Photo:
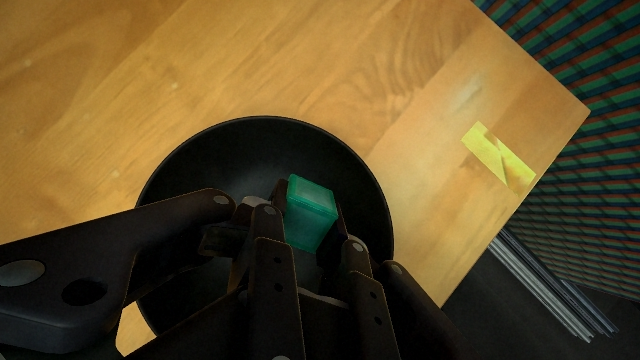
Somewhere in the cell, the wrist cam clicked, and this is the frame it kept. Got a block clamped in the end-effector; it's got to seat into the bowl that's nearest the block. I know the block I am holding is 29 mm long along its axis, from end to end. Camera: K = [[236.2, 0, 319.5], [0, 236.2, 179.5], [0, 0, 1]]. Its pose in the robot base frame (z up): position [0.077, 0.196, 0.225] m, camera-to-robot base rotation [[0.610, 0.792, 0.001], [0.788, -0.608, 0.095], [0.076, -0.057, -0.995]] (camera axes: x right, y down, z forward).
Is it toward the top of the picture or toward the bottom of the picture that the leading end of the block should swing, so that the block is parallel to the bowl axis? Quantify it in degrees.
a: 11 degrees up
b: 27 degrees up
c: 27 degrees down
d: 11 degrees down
c
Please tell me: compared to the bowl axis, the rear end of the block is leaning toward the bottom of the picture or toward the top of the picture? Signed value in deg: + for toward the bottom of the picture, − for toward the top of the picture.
27
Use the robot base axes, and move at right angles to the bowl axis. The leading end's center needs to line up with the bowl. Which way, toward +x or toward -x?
+x
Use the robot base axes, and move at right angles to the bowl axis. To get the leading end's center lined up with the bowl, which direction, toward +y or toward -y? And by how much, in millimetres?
37 mm -y
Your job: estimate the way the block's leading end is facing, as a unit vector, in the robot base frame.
[-0.35, 0.28, -0.89]
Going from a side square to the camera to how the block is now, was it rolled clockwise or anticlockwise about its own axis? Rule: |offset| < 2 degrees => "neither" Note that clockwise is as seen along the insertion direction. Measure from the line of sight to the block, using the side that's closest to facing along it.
clockwise
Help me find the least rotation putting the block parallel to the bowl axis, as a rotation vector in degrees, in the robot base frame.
[-17, -21, 0]
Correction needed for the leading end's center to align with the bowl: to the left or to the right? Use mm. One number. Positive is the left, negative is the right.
24
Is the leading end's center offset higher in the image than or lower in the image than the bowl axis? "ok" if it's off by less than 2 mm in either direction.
higher
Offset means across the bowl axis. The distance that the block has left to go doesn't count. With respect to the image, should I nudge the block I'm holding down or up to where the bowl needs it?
down
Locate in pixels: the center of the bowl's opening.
x=265, y=244
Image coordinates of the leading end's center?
x=303, y=199
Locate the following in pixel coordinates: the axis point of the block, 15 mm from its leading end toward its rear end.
x=302, y=212
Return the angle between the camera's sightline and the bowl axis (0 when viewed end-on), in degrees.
14
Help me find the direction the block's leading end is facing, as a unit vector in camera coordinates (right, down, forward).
[-0.06, -0.40, 0.92]
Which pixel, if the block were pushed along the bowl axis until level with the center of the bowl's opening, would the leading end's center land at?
x=303, y=199
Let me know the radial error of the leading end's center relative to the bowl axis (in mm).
38
